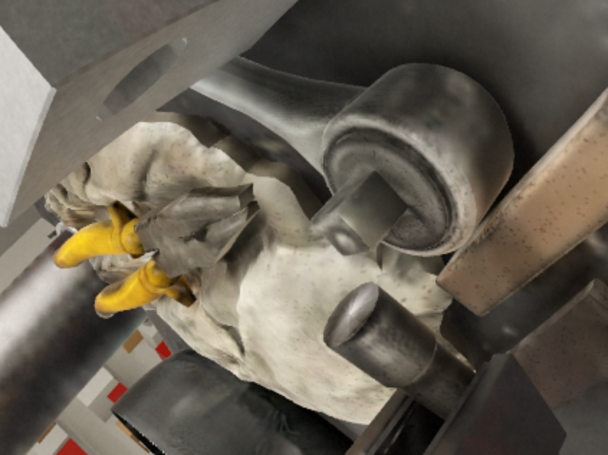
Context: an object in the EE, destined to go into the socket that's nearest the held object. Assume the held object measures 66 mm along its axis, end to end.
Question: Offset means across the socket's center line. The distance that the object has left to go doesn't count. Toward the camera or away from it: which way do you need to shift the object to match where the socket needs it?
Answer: Away
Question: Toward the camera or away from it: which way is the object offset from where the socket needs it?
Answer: Toward
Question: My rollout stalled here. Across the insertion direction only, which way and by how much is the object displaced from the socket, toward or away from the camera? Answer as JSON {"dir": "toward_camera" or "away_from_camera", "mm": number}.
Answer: {"dir": "toward_camera", "mm": 4}
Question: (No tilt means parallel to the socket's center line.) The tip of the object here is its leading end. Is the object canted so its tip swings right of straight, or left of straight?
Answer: Left
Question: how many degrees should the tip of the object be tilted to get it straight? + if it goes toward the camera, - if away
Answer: -3°
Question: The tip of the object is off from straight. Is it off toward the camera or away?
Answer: toward
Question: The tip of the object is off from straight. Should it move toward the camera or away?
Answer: away
